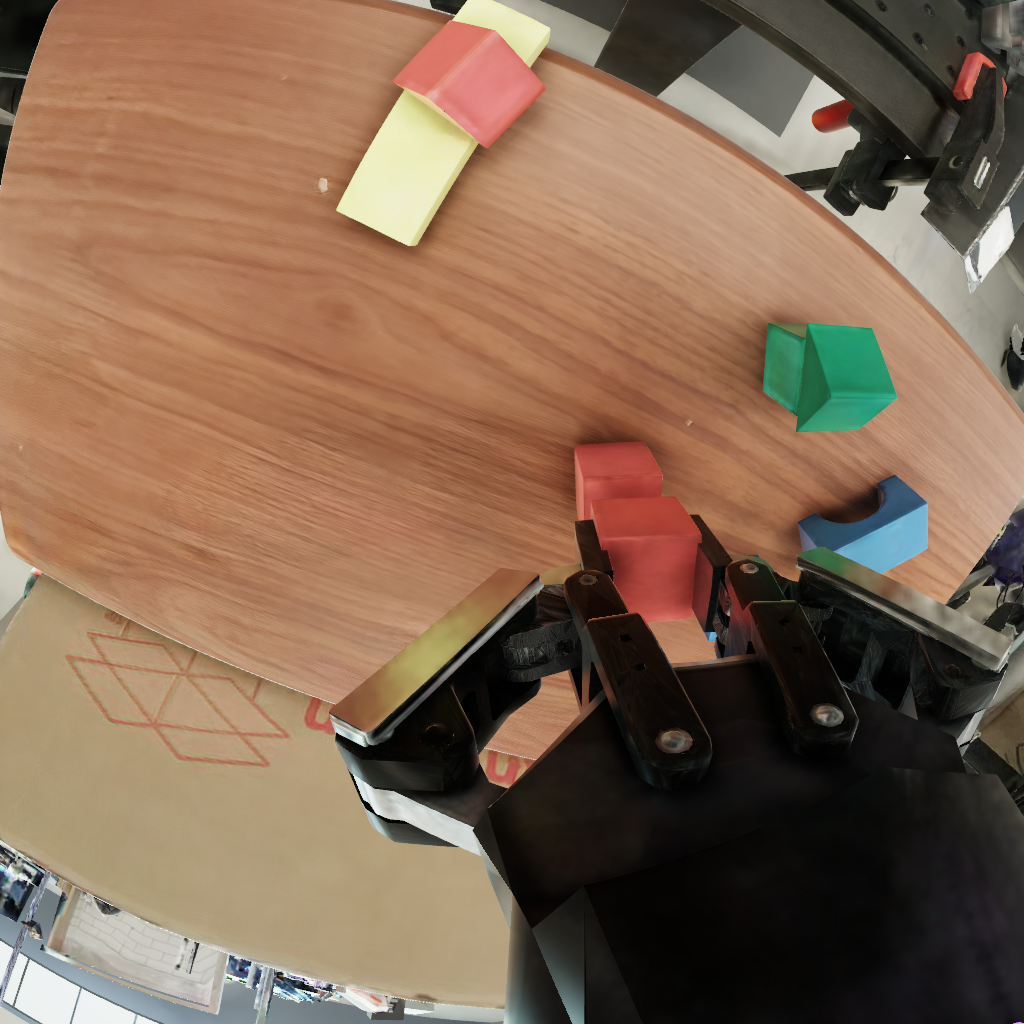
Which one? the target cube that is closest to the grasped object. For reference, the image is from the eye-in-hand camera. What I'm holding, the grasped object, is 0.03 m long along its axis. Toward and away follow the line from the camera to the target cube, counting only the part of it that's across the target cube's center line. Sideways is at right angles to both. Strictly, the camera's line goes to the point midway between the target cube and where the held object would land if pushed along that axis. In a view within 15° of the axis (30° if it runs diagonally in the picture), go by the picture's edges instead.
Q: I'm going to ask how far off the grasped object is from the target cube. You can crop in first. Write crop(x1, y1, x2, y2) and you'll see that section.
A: crop(520, 410, 740, 630)
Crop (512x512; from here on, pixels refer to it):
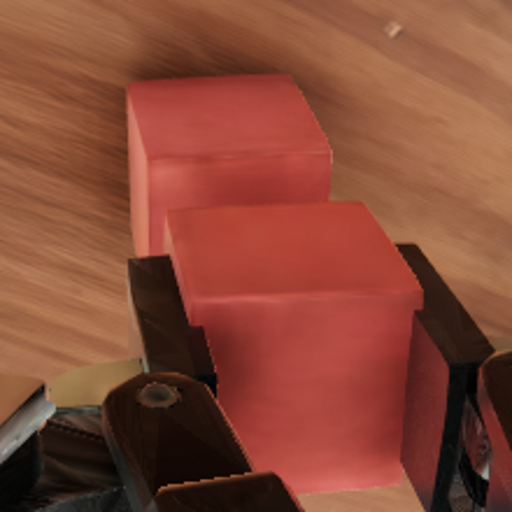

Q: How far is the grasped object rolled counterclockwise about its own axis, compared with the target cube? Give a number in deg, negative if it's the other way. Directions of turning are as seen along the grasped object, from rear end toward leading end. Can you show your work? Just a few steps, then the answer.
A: Across its leading end, its midline runs from (163, 299) to (358, 290)
Matched to the target cube, that would run from (163, 301) to (358, 288)
So it's rolled about 1° clockwise
Answer: -1

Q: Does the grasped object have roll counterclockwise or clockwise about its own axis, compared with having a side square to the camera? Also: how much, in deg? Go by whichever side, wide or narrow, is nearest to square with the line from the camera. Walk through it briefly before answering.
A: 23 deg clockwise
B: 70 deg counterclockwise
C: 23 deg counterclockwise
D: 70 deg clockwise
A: Across its leading end, its midline runs from (163, 299) to (358, 290)
Square to the camera, that would run from (170, 333) to (353, 255)
So it's rolled about 23° clockwise
Answer: A

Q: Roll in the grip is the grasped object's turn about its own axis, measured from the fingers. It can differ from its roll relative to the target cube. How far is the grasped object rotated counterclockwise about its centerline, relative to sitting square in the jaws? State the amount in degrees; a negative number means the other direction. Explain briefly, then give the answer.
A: Across its leading end, its midline runs from (163, 299) to (358, 290)
Square in the fingers, that would run from (163, 300) to (358, 289)
So it's rolled about 0°
Answer: 0

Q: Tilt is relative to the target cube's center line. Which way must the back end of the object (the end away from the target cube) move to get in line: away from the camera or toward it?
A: Away from the camera

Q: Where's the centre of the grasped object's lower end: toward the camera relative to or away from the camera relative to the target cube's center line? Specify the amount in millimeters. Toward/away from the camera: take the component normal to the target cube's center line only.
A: away, 0.5 mm

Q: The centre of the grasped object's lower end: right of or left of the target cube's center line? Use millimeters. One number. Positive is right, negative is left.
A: +0.3
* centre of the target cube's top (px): (239, 238)
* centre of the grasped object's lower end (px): (262, 294)
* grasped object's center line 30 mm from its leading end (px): (303, 396)
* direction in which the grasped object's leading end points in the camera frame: [0.03, -0.38, 0.93]
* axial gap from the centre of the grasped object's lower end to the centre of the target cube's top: 15.7 mm
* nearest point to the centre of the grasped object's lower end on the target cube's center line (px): (258, 293)
